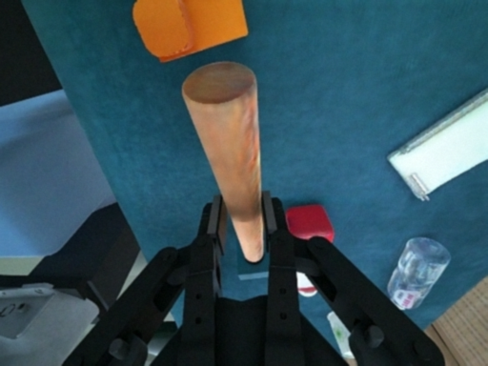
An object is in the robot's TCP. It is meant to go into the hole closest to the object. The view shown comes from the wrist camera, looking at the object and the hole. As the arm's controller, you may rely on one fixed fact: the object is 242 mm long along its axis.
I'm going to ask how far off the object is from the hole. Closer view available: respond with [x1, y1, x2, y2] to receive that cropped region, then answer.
[200, 200, 300, 300]
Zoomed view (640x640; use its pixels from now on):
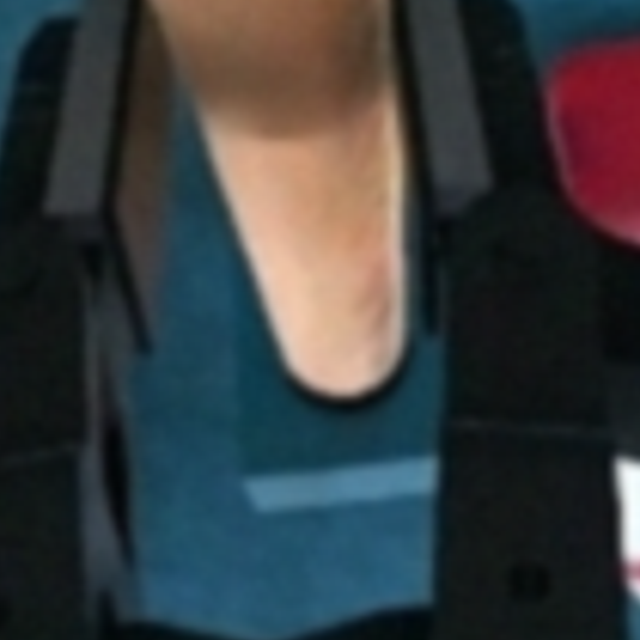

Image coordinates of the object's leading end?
(341, 330)

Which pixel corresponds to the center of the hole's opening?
(344, 344)

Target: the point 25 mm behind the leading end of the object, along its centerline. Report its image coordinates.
(335, 299)

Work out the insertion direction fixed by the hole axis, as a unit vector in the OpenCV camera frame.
[0.12, 0.63, 0.77]

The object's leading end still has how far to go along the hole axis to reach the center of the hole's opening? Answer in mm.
Can't tell exactly from this far: about 5 to 37 mm. A closer look would help.

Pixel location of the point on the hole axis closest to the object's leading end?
(337, 316)

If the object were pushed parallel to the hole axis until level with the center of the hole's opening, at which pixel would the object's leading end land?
(348, 357)

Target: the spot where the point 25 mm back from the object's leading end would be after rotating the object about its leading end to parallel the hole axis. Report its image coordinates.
(330, 282)

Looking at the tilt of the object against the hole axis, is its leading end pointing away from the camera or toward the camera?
away

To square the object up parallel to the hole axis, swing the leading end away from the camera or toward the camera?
toward

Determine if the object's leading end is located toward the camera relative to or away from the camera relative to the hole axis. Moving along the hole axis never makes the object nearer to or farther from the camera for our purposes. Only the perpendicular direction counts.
toward

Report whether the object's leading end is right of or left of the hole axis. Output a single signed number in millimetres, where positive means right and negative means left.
0
